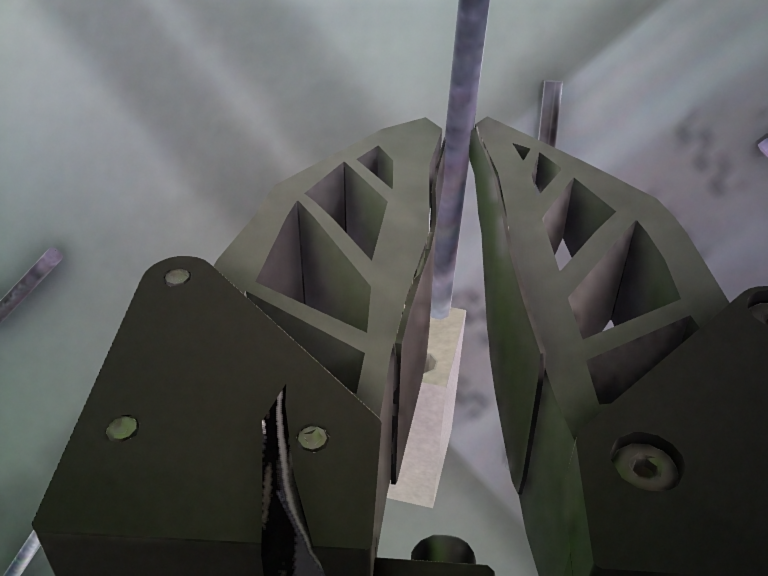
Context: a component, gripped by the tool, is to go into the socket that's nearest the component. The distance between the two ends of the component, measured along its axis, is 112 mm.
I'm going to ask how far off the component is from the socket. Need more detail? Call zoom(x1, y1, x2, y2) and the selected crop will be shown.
zoom(290, 190, 550, 450)
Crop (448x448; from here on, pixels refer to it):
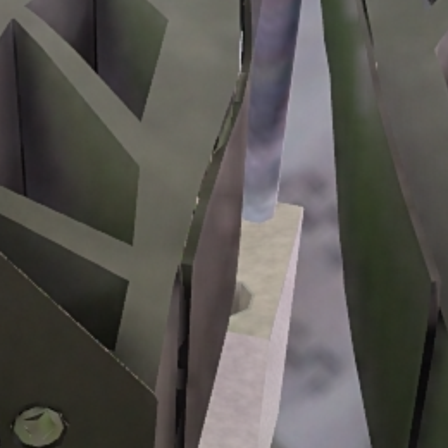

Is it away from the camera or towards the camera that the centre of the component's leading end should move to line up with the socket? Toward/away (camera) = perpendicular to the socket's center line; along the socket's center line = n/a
away

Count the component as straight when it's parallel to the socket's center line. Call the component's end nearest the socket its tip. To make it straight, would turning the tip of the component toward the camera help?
Yes
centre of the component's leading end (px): (256, 208)
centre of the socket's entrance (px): (227, 297)
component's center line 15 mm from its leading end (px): (267, 114)
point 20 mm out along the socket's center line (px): (236, 178)
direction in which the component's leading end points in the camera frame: [-0.03, 0.71, 0.70]
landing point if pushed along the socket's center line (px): (246, 314)
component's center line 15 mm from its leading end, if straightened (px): (265, 108)
